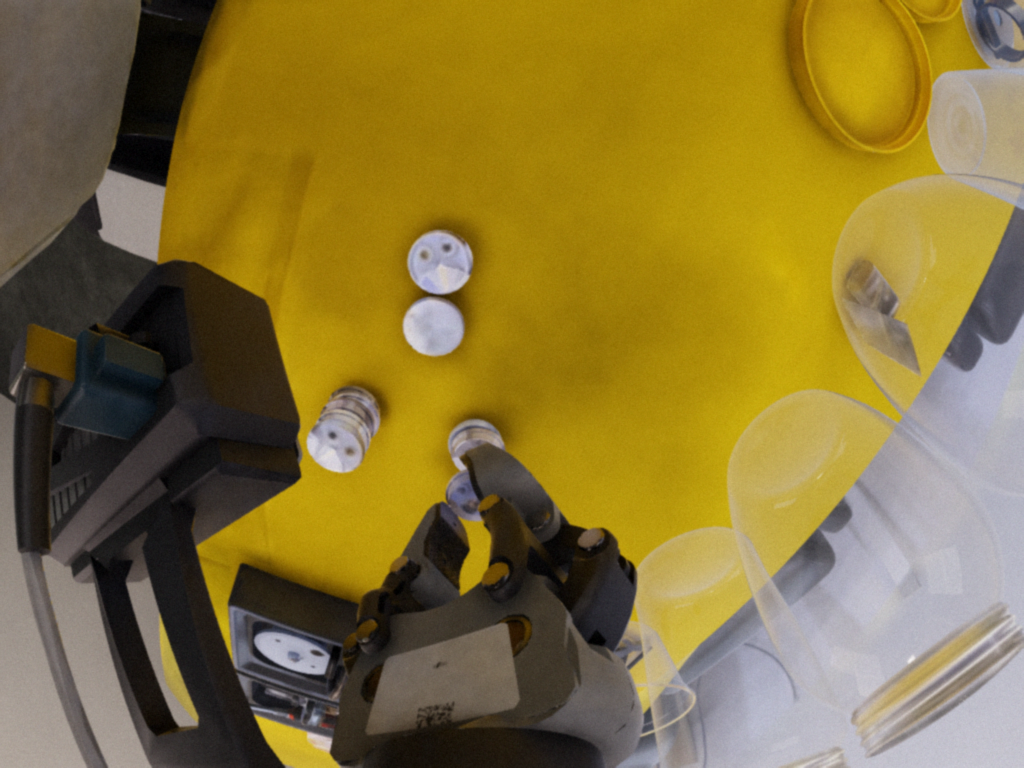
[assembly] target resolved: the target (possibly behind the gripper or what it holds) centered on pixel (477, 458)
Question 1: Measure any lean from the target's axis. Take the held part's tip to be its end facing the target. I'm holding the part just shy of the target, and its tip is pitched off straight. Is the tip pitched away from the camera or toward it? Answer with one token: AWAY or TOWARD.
AWAY

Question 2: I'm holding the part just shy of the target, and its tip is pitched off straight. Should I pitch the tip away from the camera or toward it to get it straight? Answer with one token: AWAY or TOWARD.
TOWARD

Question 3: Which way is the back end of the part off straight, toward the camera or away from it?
Toward the camera, by 5°.

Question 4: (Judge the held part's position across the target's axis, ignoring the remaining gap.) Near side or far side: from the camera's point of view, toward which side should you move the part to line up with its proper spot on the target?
Near side

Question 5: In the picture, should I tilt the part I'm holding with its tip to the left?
No

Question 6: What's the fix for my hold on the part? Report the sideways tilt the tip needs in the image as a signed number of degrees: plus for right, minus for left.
3°

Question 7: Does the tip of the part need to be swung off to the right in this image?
Yes.
